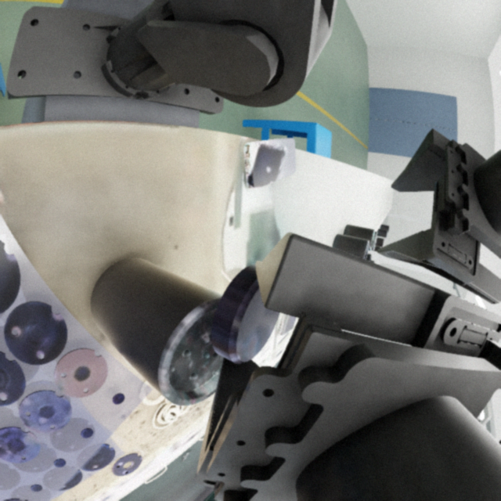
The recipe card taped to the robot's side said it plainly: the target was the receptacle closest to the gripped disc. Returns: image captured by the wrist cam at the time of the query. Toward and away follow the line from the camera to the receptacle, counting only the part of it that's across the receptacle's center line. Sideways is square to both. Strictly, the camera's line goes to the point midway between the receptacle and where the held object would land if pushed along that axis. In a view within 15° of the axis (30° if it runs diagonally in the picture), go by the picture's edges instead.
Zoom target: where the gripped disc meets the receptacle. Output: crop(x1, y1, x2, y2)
crop(100, 160, 400, 460)
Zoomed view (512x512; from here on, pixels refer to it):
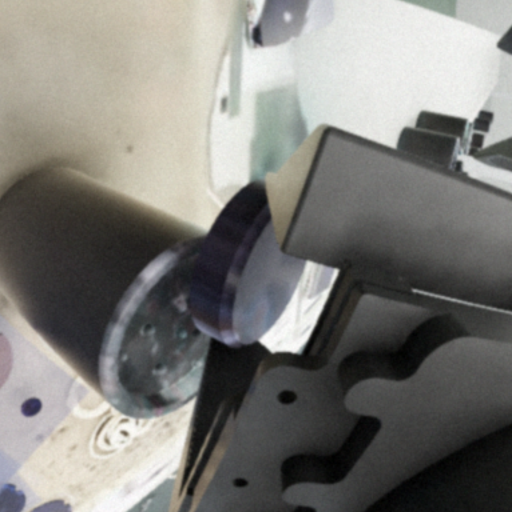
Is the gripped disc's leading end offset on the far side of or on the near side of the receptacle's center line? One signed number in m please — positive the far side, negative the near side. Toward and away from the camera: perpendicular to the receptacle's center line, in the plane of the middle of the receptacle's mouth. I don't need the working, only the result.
0.0028
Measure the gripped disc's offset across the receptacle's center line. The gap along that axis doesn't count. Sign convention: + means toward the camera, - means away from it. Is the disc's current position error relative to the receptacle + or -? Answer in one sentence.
The error is -.
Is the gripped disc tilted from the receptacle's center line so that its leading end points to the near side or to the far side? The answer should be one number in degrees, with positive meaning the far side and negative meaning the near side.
-4
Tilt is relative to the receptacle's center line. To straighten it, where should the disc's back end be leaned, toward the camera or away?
It should be leaned toward the camera.
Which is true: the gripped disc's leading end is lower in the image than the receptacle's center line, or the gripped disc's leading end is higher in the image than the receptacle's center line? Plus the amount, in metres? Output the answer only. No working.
higher, 0.0323 m
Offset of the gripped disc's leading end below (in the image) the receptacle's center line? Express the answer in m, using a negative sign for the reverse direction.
-0.0323
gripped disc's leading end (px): (243, 259)
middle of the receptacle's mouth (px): (190, 335)
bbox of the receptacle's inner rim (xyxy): [118, 251, 245, 409]
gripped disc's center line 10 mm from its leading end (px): (268, 269)
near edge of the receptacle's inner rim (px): (133, 316)
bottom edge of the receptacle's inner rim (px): (149, 410)
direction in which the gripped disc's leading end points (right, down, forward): [-0.85, -0.24, 0.48]
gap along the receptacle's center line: 0.0030 m
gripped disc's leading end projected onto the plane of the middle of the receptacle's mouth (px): (236, 256)
